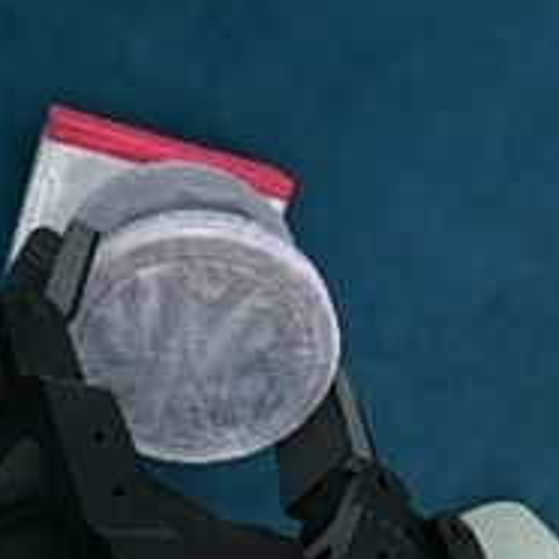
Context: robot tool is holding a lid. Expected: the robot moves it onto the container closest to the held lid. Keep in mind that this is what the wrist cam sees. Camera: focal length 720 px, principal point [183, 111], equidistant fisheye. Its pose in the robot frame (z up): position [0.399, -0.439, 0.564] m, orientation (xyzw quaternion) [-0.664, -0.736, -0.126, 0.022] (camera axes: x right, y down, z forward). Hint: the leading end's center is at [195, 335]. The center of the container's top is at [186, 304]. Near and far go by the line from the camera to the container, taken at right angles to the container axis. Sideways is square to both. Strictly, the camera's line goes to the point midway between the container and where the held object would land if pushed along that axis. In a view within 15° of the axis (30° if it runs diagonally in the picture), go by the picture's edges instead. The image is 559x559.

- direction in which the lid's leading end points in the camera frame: [0.02, -0.26, 0.97]
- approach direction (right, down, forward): [-0.20, -0.16, 0.97]
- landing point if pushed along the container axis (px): [187, 318]
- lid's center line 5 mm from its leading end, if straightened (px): [200, 345]

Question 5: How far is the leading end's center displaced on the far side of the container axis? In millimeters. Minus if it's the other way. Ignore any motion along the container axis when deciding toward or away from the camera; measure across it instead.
+3.7

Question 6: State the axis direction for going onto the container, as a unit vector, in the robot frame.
[0.00, 0.00, -1.00]

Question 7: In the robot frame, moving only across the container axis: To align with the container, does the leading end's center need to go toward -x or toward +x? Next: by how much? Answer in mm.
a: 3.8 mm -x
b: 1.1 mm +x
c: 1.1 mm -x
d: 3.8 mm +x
a

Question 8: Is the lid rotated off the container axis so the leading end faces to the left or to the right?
right

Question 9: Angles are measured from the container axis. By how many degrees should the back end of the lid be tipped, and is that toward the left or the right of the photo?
14°, toward the right.
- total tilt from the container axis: 14°
